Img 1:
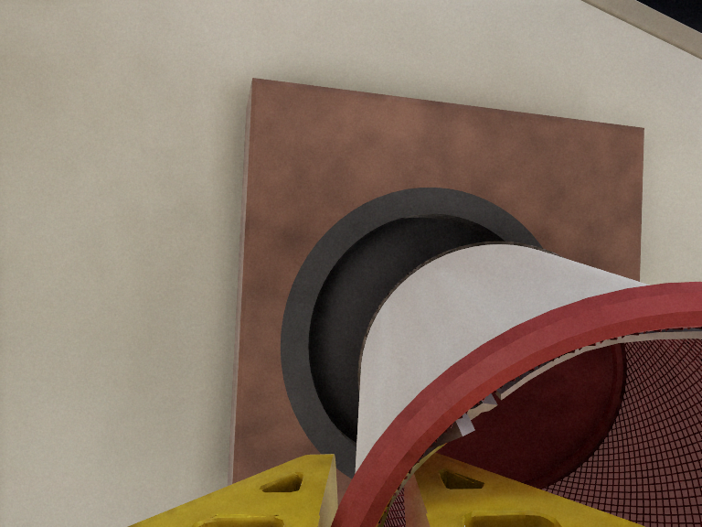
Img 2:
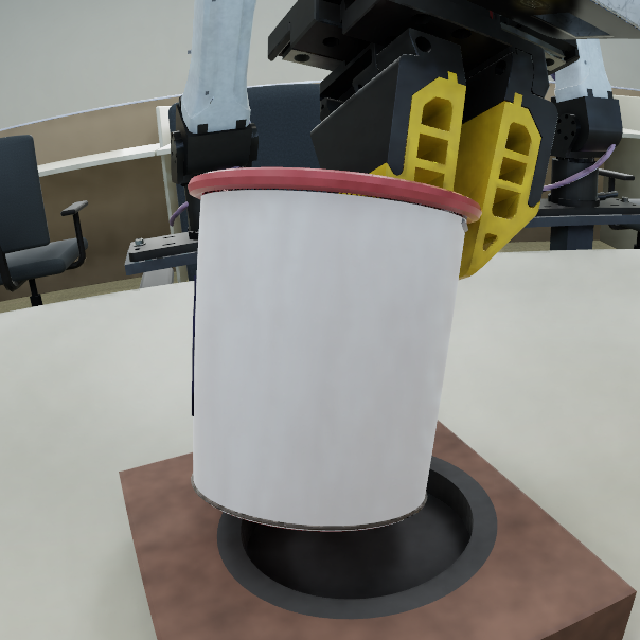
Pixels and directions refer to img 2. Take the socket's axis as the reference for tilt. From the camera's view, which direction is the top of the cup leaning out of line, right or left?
Right
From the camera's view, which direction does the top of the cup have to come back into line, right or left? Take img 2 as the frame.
Left
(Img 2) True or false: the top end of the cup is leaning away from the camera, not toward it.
True
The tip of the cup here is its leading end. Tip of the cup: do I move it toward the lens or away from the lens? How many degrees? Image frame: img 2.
Away from the lens, 15°
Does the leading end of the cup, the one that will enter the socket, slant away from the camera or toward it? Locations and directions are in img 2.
toward
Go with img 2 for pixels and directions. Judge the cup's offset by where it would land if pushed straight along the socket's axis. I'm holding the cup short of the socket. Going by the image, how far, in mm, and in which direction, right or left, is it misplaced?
15 mm, left
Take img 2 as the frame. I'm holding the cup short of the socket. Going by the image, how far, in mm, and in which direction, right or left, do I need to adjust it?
15 mm, right
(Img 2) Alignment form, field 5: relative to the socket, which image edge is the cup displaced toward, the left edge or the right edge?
Left edge
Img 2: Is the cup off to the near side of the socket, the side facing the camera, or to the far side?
far
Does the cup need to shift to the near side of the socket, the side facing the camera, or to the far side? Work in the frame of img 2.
near
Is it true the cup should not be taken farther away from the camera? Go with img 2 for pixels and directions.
Yes
